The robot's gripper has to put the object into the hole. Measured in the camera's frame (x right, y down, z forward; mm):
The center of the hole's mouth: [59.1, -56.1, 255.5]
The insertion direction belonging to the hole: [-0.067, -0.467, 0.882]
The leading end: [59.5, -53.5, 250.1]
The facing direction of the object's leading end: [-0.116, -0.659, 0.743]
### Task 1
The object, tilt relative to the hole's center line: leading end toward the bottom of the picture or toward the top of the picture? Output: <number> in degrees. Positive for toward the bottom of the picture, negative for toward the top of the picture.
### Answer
-14

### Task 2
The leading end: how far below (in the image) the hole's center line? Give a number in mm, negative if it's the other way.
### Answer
-0.2

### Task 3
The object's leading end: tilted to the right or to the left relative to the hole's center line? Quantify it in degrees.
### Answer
Left, 3°
